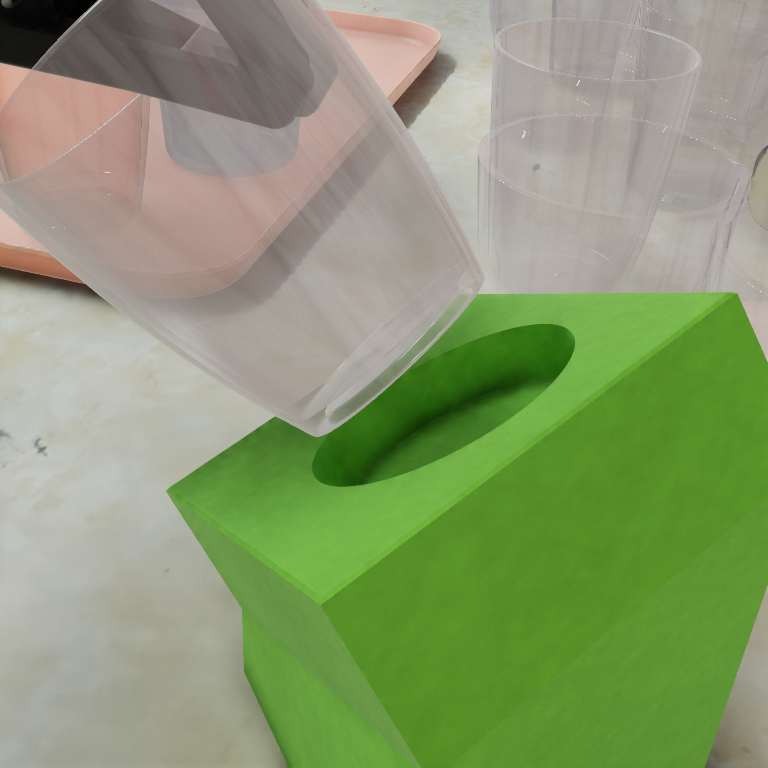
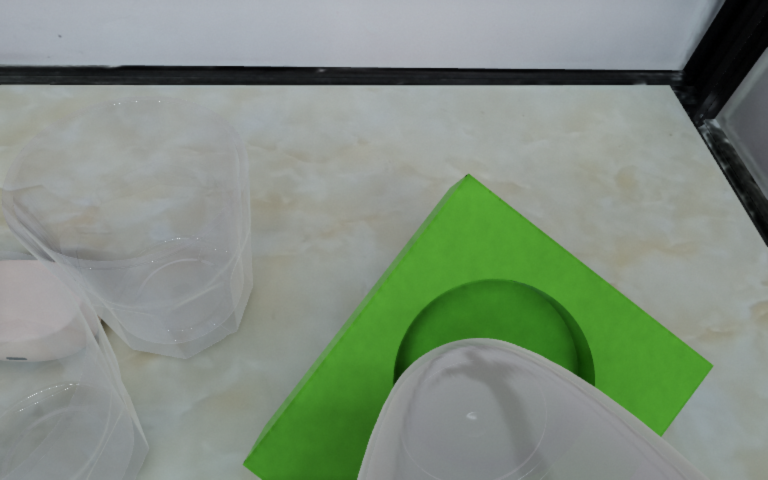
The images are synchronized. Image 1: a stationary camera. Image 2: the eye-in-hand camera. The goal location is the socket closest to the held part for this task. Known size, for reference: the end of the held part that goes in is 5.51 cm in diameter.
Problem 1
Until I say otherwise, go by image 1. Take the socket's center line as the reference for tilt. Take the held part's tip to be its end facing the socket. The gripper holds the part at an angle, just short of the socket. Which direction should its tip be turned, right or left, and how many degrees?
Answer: Left, 14.6 degrees
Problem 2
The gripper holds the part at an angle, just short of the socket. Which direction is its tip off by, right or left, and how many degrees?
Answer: Right, 14.6 degrees
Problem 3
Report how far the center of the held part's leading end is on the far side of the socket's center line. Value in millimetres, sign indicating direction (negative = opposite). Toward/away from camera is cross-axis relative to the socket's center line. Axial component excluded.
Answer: 11
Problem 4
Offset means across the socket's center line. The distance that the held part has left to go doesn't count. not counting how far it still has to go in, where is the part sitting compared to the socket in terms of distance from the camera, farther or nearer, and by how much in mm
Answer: farther, 11 mm
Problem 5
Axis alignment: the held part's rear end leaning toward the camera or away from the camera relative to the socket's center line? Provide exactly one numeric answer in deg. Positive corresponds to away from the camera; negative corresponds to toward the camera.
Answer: 7.8
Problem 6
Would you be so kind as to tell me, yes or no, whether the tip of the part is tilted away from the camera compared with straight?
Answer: No
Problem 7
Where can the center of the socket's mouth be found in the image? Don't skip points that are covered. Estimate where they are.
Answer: [440, 400]
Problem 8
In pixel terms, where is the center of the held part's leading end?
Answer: [399, 356]
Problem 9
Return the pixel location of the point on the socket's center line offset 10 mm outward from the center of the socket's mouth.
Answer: [416, 357]
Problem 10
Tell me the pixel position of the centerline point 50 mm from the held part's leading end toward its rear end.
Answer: [227, 174]
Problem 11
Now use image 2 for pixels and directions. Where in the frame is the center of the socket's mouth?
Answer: [494, 380]
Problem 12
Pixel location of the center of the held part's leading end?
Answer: [473, 419]
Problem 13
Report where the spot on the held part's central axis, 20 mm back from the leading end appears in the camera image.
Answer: [490, 468]
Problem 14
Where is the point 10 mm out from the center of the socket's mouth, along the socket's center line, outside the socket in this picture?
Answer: [503, 389]
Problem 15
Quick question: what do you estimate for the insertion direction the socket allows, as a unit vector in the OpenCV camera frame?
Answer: [-0.03, 0.03, 1.00]
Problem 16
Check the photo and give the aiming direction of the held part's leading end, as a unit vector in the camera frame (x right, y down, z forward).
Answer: [-0.05, -0.26, 0.96]
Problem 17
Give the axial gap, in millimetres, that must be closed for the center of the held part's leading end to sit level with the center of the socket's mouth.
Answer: 9 mm
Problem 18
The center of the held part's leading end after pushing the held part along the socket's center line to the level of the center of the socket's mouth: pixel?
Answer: [467, 410]
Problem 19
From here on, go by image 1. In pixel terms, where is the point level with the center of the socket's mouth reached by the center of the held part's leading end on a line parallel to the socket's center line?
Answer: [419, 392]
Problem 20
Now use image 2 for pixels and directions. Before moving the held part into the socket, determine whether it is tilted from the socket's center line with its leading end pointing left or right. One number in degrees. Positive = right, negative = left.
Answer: -1.1
